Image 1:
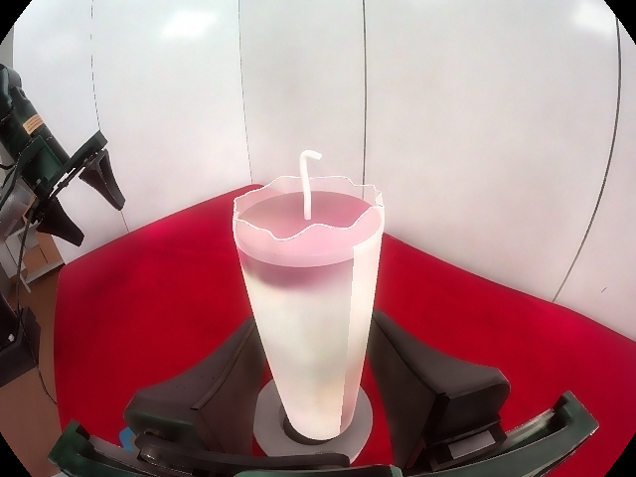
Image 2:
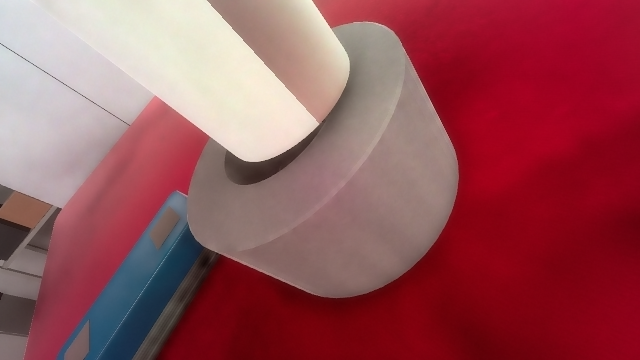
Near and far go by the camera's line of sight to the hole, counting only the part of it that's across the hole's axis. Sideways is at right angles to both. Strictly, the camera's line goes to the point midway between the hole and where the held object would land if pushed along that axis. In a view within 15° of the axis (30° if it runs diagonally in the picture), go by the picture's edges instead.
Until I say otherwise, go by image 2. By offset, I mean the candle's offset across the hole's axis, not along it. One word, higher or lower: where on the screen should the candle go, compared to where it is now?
lower
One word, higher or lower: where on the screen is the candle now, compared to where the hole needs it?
higher
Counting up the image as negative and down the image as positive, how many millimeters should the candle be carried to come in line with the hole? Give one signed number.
+7.3 mm
